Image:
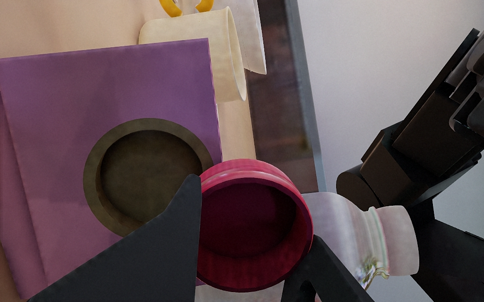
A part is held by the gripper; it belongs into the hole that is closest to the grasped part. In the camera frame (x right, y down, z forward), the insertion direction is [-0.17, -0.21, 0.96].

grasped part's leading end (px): (241, 209)
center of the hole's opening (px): (151, 182)
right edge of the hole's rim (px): (204, 173)
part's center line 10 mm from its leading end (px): (243, 225)
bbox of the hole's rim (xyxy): [95, 129, 204, 231]
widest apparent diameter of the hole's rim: 109 px
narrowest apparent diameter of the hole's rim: 102 px
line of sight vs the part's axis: 30°
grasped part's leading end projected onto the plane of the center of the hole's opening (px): (230, 186)
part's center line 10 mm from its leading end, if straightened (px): (246, 220)
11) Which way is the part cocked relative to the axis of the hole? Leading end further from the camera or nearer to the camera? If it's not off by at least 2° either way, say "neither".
nearer
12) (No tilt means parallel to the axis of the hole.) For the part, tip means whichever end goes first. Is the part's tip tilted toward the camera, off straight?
Yes.
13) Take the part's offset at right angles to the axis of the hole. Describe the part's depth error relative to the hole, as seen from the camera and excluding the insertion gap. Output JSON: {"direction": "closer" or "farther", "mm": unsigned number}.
{"direction": "farther", "mm": 7.2}
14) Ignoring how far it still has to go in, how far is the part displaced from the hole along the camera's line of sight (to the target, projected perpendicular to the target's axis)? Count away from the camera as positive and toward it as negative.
+7.2 mm
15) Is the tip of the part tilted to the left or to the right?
The tip is tilted to the right.
